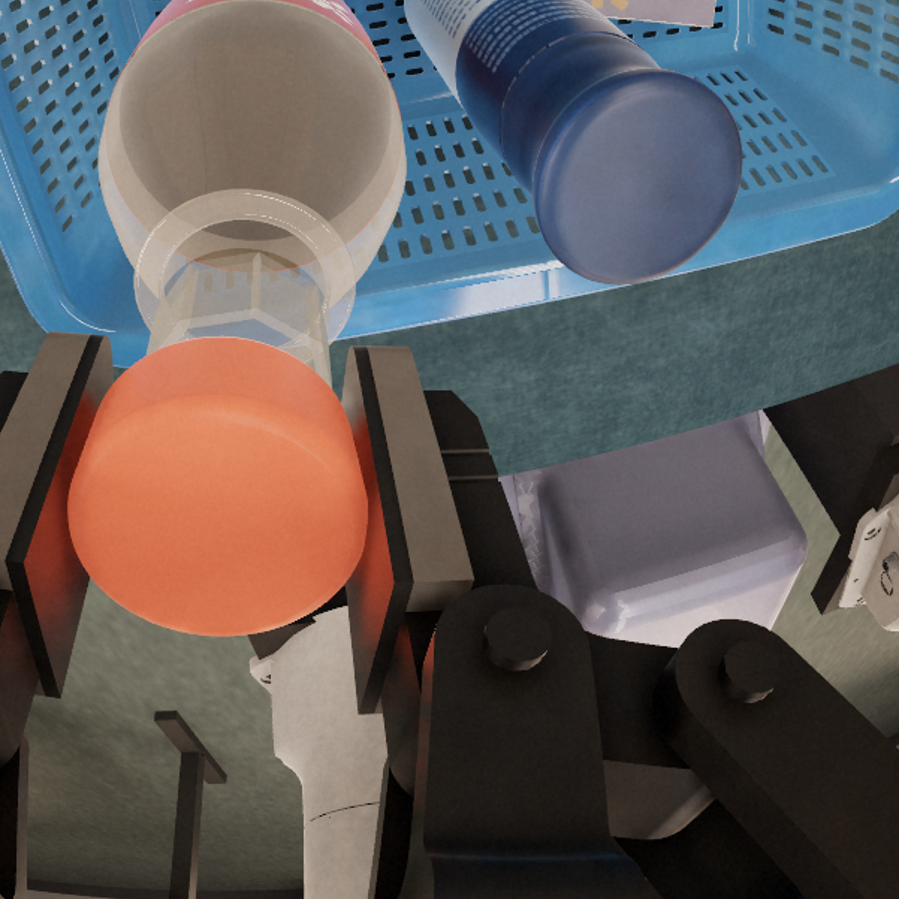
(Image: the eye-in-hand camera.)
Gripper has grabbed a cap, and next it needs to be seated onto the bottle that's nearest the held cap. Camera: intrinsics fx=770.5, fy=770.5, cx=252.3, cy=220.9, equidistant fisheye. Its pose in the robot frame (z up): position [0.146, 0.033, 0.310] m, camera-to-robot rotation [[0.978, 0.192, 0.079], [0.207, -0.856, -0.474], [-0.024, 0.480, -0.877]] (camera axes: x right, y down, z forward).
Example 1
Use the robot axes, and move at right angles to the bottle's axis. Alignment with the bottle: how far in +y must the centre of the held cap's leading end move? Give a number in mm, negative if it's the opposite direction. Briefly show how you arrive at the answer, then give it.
Move right ≈ 1.5 mm, along [0.99, 0.14, 0.00]
Move away from the camera ≈ -0.1 mm, along [0.14, -0.99, 0.00]
y: 1.5 × 0.14 + -0.1 × -0.99 = 0.3 mm
Answer: +0.3

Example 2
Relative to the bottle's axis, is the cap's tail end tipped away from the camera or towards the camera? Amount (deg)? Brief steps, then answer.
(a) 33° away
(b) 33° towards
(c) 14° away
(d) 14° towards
Leading end at (221, 449)
10 mm back along its center line: (219, 499)
If it were straight, that would be at (216, 516)
The difference has a component of 15.1 px towards the camera
At about 6.09 px/mm, that's 15.1 / 6.09 = 2.5 mm
Its tail end leans asin(2.5 / 10) = 14° that way, so its leading end points away from the camera
Answer: d

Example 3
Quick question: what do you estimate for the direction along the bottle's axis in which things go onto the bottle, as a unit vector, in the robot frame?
[0.00, 0.00, -1.00]

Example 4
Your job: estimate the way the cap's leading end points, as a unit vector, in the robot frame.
[0.02, -0.25, -0.97]

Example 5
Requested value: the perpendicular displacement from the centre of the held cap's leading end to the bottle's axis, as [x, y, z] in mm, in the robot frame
[1.5, 0.3, 0.0]

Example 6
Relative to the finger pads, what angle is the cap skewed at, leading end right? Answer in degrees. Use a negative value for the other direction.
-1

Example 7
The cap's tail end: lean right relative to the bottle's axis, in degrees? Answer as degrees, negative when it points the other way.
+1
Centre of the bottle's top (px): (239, 385)
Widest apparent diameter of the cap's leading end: 255 px
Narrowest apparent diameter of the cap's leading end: 215 px
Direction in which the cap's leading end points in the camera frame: [-0.01, -0.25, 0.97]
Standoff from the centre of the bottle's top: 11.3 mm
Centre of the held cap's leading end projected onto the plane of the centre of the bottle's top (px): (226, 385)
